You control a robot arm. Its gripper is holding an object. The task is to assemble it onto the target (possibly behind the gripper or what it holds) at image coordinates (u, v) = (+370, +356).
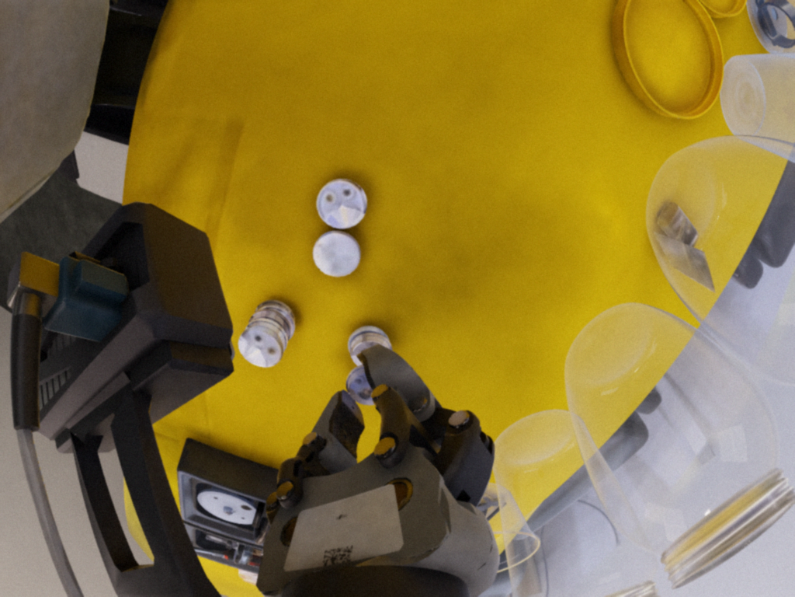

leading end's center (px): [369, 382]
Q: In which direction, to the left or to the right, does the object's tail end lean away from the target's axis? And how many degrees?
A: 3° right
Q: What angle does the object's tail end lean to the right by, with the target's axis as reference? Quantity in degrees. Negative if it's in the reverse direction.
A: 3
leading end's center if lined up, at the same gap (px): [369, 379]
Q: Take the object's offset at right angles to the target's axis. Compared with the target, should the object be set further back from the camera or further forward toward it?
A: Further forward
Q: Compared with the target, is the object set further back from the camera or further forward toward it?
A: Further back
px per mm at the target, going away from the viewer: 1.3
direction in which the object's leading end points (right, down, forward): [-0.10, -0.41, 0.91]
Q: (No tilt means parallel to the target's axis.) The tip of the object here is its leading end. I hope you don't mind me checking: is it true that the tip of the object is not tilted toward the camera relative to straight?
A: Yes
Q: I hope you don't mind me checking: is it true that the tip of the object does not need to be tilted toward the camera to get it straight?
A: No
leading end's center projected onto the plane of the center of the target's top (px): [370, 358]
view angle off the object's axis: 37°
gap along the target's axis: 21.3 mm
